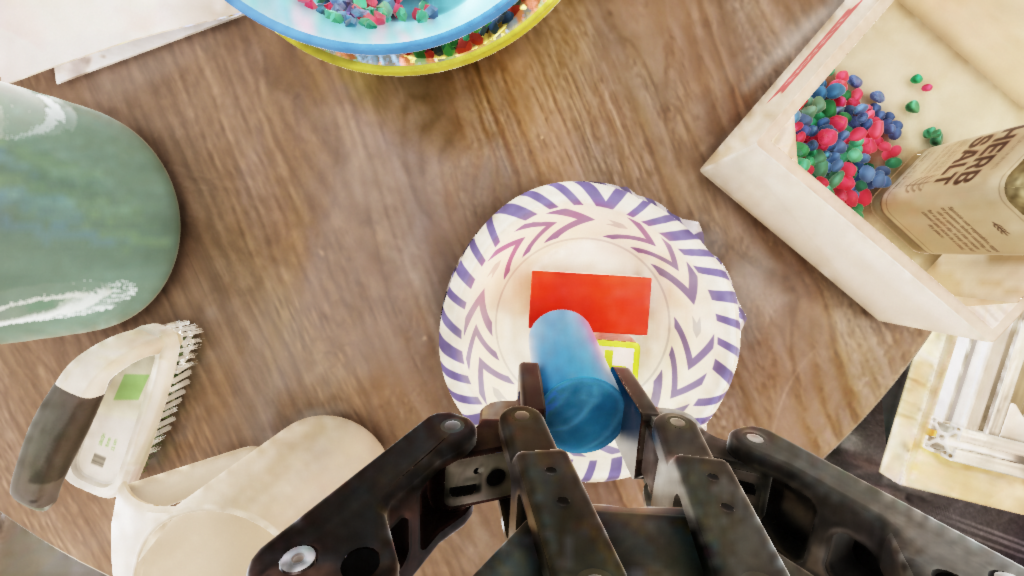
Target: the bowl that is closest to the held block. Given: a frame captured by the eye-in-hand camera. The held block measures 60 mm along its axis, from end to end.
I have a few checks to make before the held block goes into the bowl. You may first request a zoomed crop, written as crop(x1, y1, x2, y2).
crop(300, 50, 820, 570)
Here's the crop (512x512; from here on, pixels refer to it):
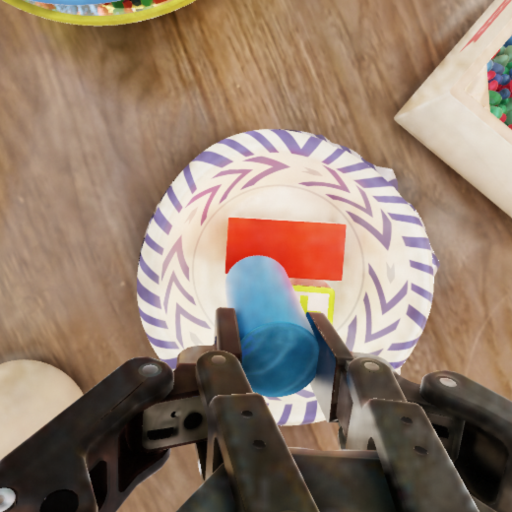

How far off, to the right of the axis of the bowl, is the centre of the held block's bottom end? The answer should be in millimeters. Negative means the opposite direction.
-13.3

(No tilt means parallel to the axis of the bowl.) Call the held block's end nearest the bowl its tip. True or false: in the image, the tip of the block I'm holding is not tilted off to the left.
False

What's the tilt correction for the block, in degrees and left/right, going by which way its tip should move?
3° right

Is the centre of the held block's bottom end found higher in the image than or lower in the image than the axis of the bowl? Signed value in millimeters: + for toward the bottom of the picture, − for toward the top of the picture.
-2.6

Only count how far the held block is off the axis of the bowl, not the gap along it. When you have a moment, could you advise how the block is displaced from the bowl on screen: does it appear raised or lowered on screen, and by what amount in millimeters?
Raised, 2.6 mm

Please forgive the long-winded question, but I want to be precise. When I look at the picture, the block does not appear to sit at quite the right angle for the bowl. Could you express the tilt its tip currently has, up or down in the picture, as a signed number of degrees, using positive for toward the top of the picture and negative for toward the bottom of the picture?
+14°

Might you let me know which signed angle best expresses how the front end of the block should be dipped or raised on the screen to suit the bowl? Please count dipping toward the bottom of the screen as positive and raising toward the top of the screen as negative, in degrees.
+14°

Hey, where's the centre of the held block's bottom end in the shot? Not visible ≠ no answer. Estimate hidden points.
(256, 284)

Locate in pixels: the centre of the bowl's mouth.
(280, 283)

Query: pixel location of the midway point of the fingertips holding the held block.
(267, 333)

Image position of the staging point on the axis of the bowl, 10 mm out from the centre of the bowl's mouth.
(283, 286)

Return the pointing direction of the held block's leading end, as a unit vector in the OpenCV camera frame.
[-0.01, -0.31, 0.95]

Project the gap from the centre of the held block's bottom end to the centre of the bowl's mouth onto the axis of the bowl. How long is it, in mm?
Can't tell exactly from nearly end-on: probably 0 to 23 mm. A look from the side would settle it.

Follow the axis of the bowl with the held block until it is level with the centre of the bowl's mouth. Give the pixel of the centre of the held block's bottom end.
(254, 277)

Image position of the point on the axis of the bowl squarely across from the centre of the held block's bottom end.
(285, 290)
